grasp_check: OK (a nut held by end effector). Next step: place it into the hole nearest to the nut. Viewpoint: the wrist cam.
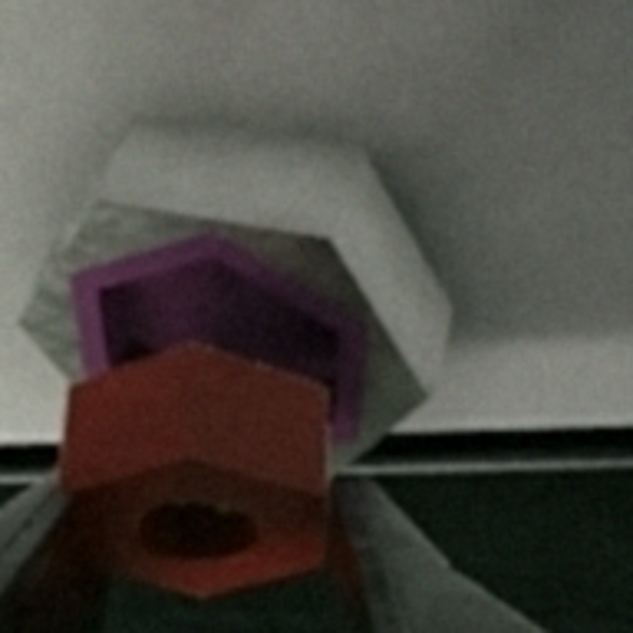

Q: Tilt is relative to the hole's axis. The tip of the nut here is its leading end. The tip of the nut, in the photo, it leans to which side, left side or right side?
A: left
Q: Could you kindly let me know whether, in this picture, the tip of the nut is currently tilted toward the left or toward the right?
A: The tip is tilted toward the left.
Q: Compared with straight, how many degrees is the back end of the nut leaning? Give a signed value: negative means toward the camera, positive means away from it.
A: +3.8°
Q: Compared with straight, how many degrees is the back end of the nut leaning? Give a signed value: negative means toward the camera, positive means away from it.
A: +3.8°
